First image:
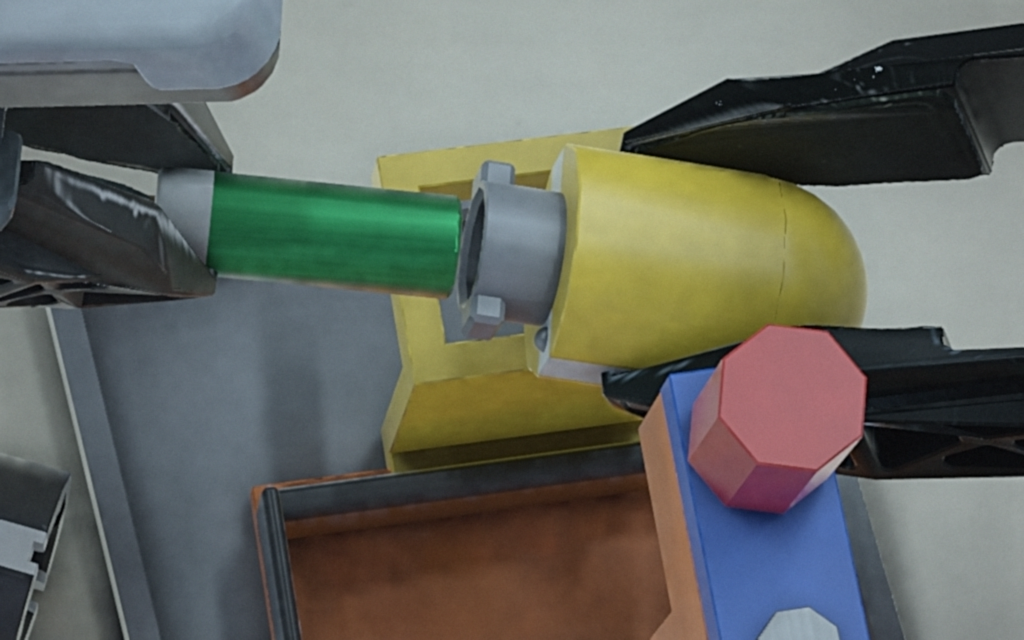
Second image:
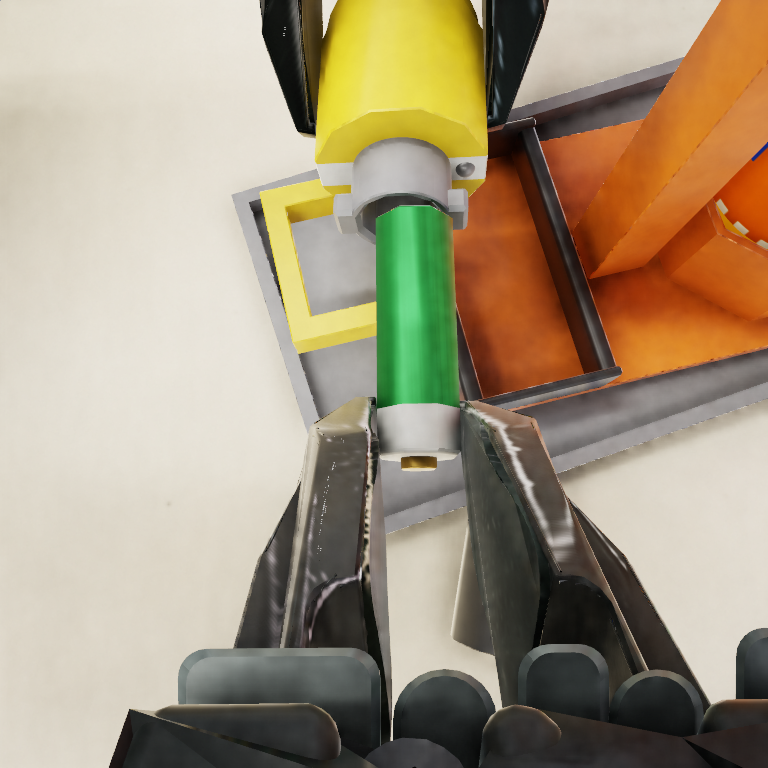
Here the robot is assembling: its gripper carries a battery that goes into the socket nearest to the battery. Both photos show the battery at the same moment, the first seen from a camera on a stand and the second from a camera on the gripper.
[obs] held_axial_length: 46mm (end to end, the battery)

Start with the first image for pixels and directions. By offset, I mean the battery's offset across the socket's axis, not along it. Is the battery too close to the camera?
Yes.
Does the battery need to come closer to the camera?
No.
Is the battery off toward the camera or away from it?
toward
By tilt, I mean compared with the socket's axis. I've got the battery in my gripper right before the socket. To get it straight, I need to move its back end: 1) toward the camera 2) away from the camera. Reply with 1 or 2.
1
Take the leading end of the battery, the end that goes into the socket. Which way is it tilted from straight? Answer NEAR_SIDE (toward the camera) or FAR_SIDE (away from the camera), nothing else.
NEAR_SIDE
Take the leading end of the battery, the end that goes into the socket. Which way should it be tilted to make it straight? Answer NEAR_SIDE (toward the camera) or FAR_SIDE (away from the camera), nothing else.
FAR_SIDE
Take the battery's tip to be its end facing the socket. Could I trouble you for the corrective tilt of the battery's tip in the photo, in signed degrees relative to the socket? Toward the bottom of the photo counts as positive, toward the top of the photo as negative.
+3°
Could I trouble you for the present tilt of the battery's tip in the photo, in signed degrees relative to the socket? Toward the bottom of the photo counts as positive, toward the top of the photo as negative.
-3°
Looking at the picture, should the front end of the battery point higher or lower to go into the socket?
lower
